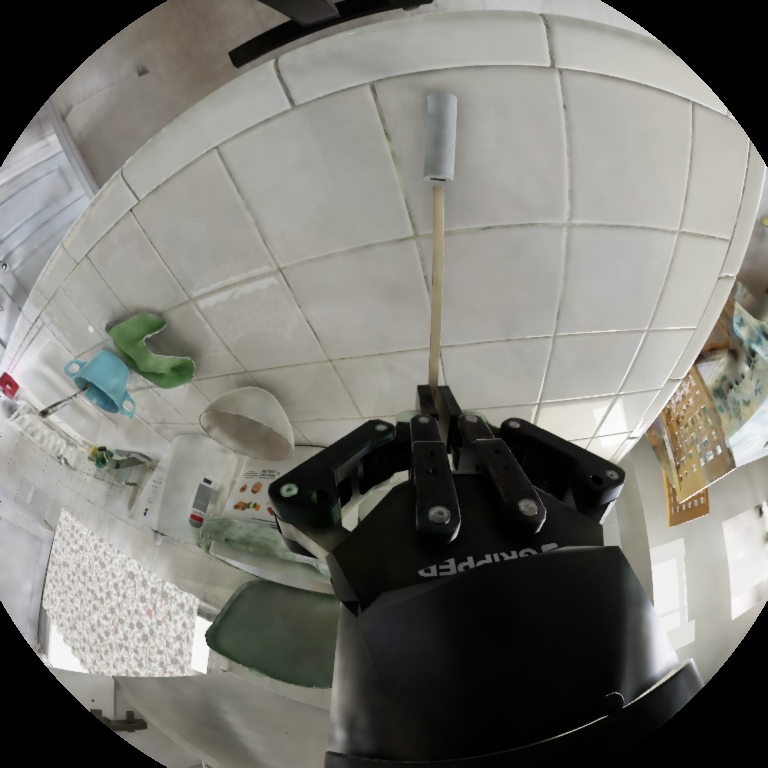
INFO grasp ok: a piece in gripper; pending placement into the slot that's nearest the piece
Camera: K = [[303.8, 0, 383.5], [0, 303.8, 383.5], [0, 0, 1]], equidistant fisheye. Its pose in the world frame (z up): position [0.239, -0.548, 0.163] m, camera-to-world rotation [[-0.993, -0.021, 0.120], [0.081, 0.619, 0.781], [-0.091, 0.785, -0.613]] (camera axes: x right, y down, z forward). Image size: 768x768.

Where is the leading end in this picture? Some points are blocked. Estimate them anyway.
(437, 186)
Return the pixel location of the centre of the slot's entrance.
(438, 179)
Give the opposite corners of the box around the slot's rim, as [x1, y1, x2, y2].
[429, 177, 446, 181]
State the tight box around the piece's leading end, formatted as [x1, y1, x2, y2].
[432, 186, 443, 187]
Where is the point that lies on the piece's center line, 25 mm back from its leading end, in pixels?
(438, 232)
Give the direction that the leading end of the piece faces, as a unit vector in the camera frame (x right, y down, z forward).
[0.00, -0.94, -0.35]
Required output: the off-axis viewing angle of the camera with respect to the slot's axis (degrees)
74
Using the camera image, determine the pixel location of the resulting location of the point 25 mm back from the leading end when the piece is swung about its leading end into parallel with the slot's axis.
(434, 232)
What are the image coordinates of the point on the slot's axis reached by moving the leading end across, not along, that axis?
(437, 185)
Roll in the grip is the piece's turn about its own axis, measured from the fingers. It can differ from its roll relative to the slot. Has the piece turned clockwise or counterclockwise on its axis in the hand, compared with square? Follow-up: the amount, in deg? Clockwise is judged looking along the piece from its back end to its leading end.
Hard to tell from this view: somewhere between 20° clockwise and 23° counterclockwise. I'd look again from closer, or from another side.
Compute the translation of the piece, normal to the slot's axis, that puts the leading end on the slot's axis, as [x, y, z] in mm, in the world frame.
[0.3, -1.8, 3.1]
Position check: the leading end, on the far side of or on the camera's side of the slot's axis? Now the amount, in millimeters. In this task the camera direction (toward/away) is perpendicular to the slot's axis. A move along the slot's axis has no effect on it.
3.6 mm to the far side
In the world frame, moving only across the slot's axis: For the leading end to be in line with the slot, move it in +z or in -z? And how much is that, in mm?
3.1 mm +z
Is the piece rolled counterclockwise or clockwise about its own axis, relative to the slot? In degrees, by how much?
Unclear from this view: somewhere between 23° clockwise and 20° counterclockwise. I'd look again from closer, or from another side.
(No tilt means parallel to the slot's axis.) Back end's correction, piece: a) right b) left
b
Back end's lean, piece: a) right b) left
a
